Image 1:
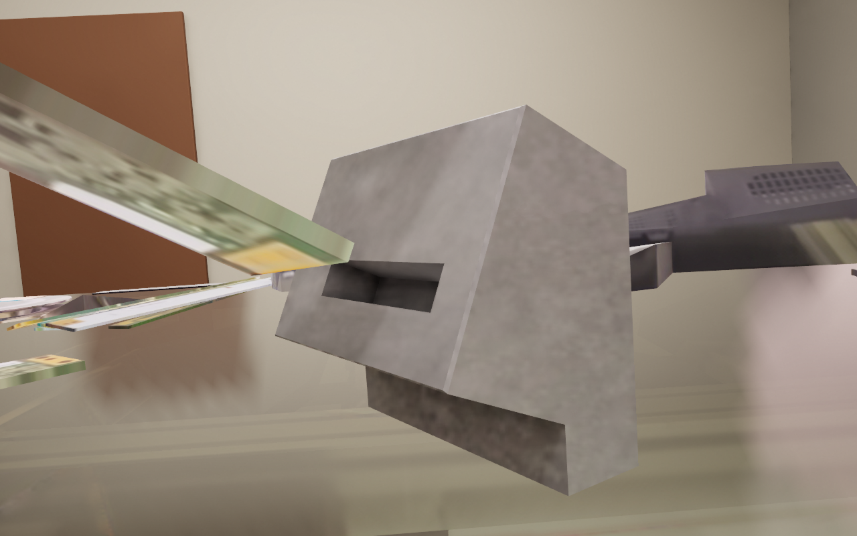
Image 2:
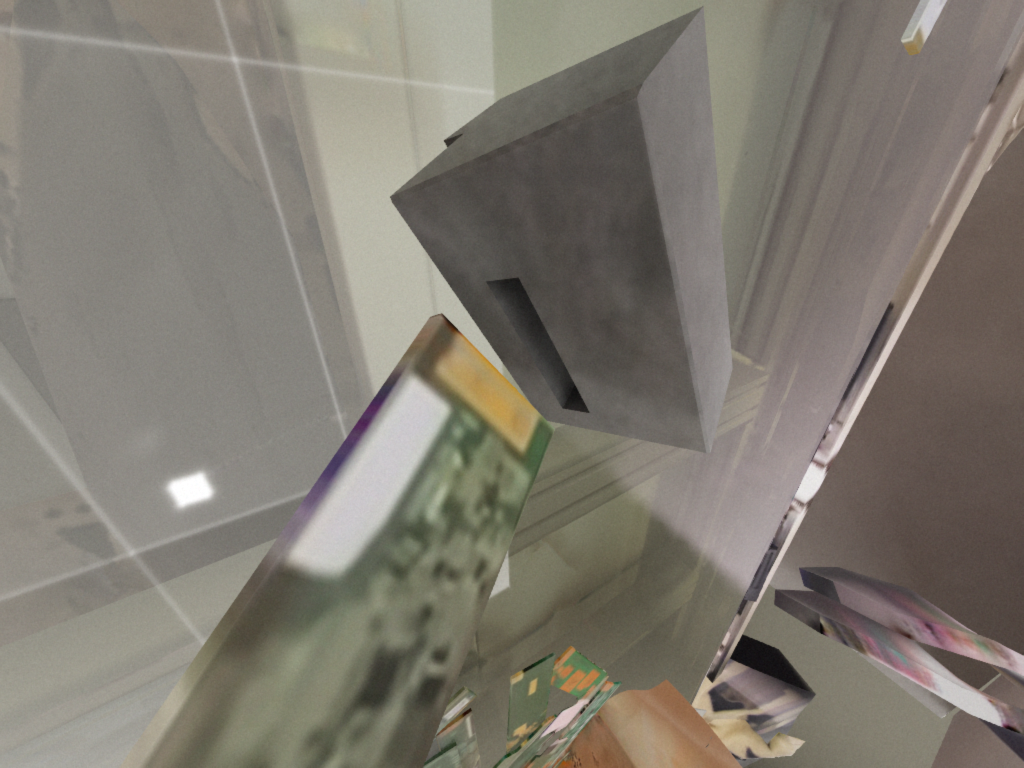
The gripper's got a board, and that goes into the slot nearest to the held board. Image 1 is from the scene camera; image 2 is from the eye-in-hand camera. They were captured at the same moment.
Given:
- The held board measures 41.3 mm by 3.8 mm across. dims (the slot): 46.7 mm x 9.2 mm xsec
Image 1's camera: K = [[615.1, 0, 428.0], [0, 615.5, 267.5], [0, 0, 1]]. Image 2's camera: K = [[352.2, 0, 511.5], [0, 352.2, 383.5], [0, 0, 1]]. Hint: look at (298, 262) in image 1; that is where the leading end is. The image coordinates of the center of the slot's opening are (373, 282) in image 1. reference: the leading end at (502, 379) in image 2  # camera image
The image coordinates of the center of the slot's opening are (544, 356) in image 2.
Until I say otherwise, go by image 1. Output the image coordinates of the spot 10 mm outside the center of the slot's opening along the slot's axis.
(332, 267)
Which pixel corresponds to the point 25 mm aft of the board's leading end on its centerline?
(183, 208)
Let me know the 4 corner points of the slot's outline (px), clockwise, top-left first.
(332, 259), (444, 263), (430, 312), (321, 295)
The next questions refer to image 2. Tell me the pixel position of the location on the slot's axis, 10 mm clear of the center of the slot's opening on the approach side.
(526, 386)
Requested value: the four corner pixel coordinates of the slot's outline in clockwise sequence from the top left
(485, 281), (518, 277), (590, 413), (562, 408)
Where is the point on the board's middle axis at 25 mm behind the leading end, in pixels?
(448, 484)
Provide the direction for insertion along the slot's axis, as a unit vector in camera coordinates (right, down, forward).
[0.47, -0.77, 0.44]
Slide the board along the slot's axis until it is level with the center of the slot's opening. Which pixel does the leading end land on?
(530, 333)
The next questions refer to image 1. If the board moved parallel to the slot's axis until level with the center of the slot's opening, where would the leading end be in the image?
(356, 282)
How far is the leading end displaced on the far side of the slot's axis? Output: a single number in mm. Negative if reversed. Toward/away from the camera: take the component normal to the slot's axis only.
8
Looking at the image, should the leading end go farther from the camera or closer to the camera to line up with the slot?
closer
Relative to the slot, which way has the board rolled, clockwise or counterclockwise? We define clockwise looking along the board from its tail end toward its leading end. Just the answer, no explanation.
counterclockwise
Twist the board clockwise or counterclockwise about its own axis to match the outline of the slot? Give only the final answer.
clockwise
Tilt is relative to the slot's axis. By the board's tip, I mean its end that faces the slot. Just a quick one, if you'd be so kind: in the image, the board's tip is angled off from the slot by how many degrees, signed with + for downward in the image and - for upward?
+5°
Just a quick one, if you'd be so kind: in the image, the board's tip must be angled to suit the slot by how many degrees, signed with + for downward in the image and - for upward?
-5°
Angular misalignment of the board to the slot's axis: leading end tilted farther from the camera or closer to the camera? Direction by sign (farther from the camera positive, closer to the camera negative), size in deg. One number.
2
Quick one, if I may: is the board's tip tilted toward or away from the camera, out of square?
Away
